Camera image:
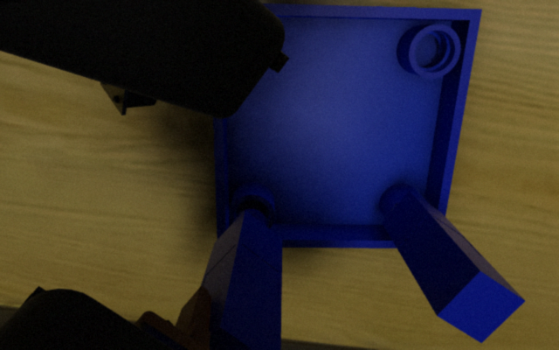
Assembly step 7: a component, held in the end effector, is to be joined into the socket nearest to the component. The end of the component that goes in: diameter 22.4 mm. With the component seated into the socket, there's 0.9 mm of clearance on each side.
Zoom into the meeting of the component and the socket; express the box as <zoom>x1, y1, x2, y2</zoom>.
<zoom>190, 160, 320, 290</zoom>
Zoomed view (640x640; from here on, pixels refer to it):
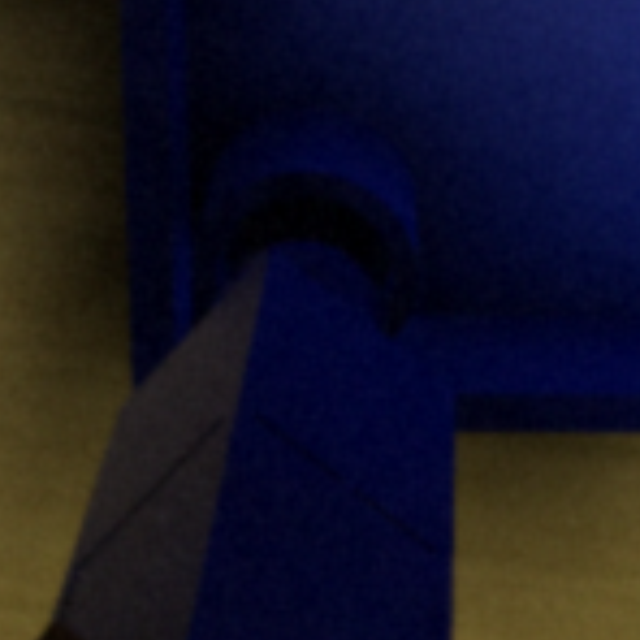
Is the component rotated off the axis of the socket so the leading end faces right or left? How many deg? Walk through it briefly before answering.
Leading end at (303, 306)
50 mm back along its center line: (267, 513)
If it were straight, that would be at (285, 507)
The difference has a component of 17.1 px left
At about 9.01 px/mm, that's 17.1 / 9.01 = 1.9 mm
Its back end leans asin(1.9 / 50) = 2° that way, so its leading end points right
Answer: 2° right
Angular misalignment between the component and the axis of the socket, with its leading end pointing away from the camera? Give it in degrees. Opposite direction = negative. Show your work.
If it were straight, the component would be seen about 26° from end-on
It's seen about 28° from end-on
Its back end leans 28 - 26 = 2° away from the camera, so its leading end points towards the camera
Answer: -2
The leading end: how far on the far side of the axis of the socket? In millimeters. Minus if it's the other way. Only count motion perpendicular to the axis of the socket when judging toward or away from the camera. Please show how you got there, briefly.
Leading end at (303, 306), socket at (304, 276)
Gap along the axis ≈ 10.0 mm
Pushed straight in, it lands at (306, 274)
Its miss has a component of 1.6 px towards the camera
Scale that way ≈ 6.51 px/mm
Offset = 1.6 / 6.51 = 0.2 mm
Answer: -0.2
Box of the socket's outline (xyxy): [216, 195, 393, 355]
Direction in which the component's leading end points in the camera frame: [0.01, -0.35, 0.94]
